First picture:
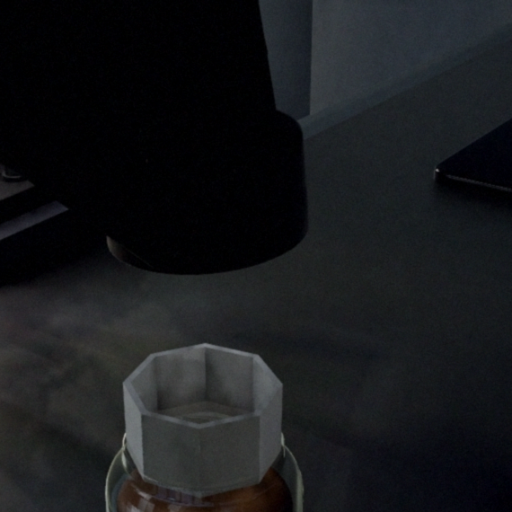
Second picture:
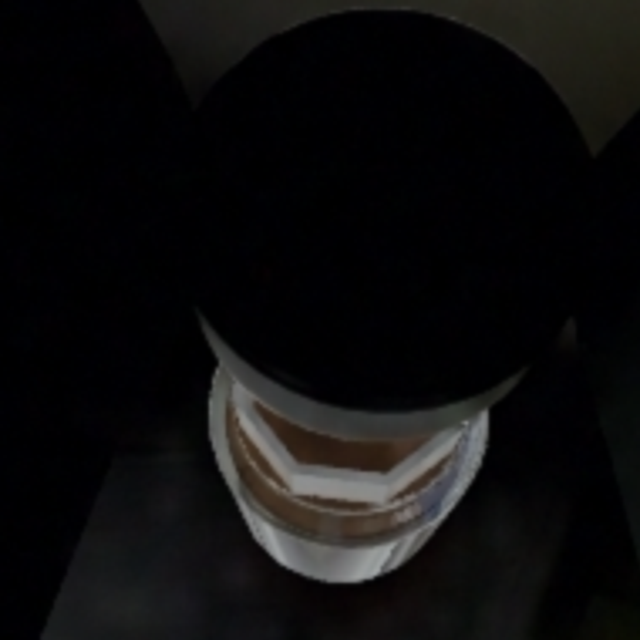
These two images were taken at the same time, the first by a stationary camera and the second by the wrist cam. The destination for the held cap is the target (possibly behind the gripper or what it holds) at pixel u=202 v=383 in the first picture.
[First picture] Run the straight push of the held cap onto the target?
Not yet. Tilt the held cap's top 4° right, pivoting on its leading end. Shift the held cap 1.6 mm left and 1.4 mm to the far side. Then guide it straight on.
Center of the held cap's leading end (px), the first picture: [208, 232]
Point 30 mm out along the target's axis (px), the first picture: [199, 244]
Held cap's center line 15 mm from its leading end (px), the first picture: [200, 154]
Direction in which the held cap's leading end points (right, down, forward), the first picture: [0.10, 0.91, 0.40]
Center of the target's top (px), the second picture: [355, 366]
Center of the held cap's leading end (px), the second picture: [376, 257]
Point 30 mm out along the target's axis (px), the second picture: [366, 287]
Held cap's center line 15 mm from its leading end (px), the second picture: [385, 208]
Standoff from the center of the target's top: 33.0 mm
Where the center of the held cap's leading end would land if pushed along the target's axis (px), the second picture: [361, 351]
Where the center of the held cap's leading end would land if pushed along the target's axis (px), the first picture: [211, 386]
